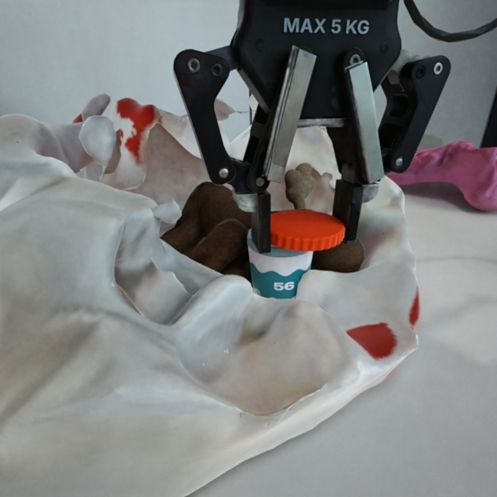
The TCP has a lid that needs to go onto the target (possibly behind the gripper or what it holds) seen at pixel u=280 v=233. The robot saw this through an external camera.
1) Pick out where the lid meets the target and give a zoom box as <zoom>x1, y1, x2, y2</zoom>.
<zoom>180, 140, 410, 370</zoom>
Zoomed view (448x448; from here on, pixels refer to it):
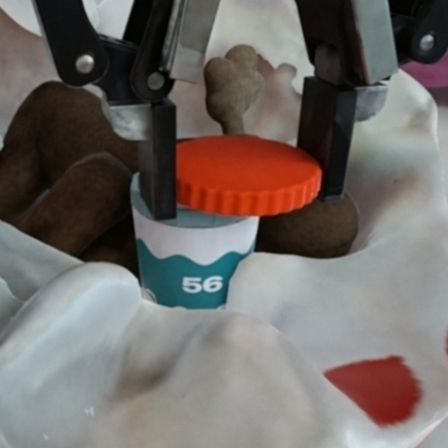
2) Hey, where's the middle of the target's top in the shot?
(196, 182)
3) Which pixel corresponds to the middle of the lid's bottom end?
(236, 183)
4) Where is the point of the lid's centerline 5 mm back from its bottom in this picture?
(237, 168)
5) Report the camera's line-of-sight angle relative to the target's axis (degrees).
66
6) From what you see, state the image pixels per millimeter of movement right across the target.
2.9
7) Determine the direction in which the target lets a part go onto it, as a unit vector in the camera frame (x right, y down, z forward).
[0.03, 0.90, 0.44]
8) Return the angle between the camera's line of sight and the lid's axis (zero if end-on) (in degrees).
67
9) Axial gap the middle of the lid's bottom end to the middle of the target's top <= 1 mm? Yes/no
no
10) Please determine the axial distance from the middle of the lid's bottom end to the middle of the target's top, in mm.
4
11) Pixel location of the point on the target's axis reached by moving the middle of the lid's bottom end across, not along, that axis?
(196, 171)
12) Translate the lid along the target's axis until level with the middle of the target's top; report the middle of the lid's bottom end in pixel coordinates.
(236, 194)
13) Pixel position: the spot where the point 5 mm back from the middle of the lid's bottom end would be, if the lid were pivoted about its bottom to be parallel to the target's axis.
(237, 168)
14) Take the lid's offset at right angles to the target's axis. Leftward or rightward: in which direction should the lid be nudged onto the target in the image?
Leftward
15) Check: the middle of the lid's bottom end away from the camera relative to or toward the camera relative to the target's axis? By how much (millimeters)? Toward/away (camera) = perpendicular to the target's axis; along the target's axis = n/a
9 mm toward
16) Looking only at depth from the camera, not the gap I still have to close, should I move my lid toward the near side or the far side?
Toward the far side.
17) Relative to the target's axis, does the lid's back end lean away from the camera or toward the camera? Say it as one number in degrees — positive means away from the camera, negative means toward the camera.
1
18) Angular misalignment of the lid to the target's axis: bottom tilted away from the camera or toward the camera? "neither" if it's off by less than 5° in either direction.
neither
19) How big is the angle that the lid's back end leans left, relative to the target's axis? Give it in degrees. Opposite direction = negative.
0
